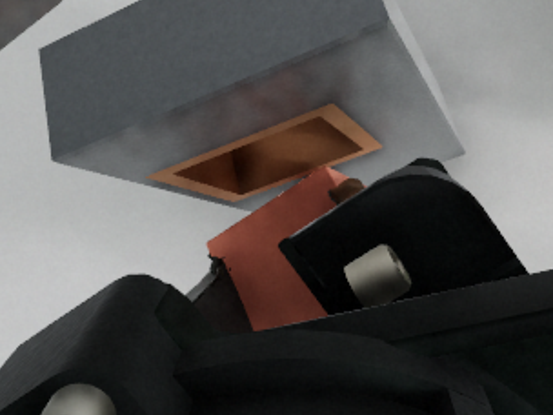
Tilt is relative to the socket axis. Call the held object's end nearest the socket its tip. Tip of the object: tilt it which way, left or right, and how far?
12° to the right

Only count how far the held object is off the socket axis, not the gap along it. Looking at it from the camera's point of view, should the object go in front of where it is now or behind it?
front

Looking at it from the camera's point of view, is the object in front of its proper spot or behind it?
behind

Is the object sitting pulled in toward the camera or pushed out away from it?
Pushed out away from the camera, 14.3 mm.

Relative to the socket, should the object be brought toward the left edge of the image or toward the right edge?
It should be brought toward the left edge.

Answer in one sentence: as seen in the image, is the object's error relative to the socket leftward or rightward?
Its error is rightward.

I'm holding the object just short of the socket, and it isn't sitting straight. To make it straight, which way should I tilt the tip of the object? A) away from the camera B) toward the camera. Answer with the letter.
B

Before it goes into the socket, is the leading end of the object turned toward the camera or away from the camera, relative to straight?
away

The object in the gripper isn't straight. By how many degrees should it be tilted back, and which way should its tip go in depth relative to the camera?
5°, tip toward the camera
